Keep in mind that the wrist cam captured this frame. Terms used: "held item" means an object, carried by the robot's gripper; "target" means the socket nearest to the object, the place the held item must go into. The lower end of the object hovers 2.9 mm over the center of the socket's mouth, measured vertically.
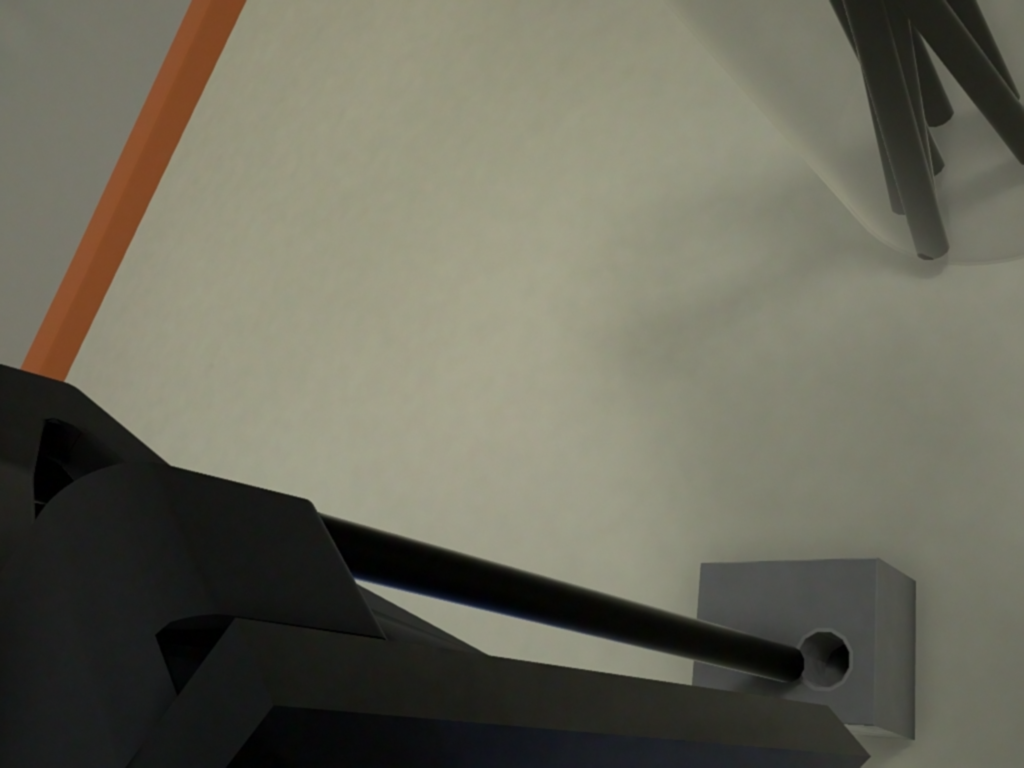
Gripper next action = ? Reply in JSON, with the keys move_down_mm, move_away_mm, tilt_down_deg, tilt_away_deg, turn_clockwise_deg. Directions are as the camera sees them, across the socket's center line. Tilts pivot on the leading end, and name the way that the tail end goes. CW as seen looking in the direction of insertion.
{"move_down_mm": -4.1, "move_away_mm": -6.4, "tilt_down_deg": -4, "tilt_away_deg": -4, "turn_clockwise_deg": 0}
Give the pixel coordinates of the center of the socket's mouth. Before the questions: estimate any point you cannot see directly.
[823, 659]
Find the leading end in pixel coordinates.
[788, 663]
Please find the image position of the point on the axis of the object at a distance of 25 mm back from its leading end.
[729, 648]
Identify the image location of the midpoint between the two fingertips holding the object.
[16, 407]
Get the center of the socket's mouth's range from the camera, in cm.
28.8 cm
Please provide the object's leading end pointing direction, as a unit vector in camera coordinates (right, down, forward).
[0.69, 0.30, 0.66]
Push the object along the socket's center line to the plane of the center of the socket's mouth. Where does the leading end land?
[793, 666]
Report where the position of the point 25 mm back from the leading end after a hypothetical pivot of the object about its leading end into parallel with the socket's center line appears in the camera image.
[738, 643]
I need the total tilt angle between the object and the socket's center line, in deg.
6
